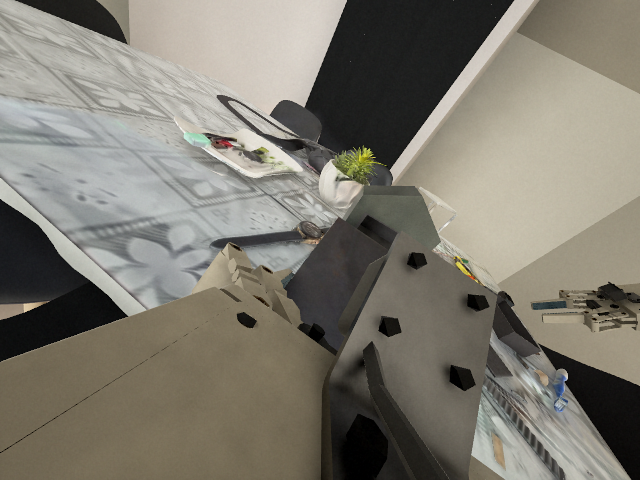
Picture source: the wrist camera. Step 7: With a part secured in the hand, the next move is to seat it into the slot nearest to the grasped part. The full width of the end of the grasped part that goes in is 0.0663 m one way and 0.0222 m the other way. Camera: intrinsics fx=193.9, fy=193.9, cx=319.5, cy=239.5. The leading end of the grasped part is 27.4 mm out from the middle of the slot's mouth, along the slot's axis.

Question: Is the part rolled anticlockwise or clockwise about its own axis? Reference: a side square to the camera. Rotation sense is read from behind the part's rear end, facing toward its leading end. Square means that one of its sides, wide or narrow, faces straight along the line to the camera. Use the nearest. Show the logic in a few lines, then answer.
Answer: Across its leading end, its midline runs from (334, 223) to (384, 257)
Square to the camera, that would run from (332, 226) to (387, 254)
So it's rolled about 9° clockwise
Answer: clockwise

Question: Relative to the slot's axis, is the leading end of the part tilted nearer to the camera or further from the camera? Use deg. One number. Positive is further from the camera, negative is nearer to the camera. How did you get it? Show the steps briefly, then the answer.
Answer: Leading end at (359, 239)
50 mm back along its center line: (342, 270)
If it were straight, that would be at (356, 267)
The difference has a component of 4.5 px further from the camera
At about 0.91 px/mm, that's 4.5 / 0.91 = 4.9 mm
Its rear end leans asin(4.9 / 50) = 6° that way, so its leading end points nearer to the camera
Answer: -6

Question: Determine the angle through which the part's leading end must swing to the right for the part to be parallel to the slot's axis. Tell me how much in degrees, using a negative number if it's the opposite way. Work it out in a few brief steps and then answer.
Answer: Leading end at (359, 239)
50 mm back along its center line: (342, 270)
If it were straight, that would be at (356, 267)
The difference has a component of 14.5 px to the left
At about 1.13 px/mm, that's 14.5 / 1.13 = 12.8 mm
Its rear end leans asin(12.8 / 50) = 15° that way, so its leading end points to the right
Answer: -15

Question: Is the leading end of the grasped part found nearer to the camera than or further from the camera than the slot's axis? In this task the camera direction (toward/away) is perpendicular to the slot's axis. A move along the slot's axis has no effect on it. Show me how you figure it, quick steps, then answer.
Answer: Leading end at (359, 239), slot at (385, 238)
Gap along the axis ≈ 27.4 mm
Pushed straight in, it lands at (360, 228)
Its miss has a component of 10.3 px nearer to the camera
Scale that way ≈ 0.74 px/mm
Offset = 10.3 / 0.74 = 13.9 mm
Answer: nearer
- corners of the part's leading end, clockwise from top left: (338, 216), (391, 251), (378, 262), (330, 229)
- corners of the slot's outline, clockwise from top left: (367, 214), (418, 245), (402, 260), (354, 231)
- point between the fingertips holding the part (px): (322, 305)
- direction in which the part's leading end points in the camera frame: [0.44, -0.56, 0.70]
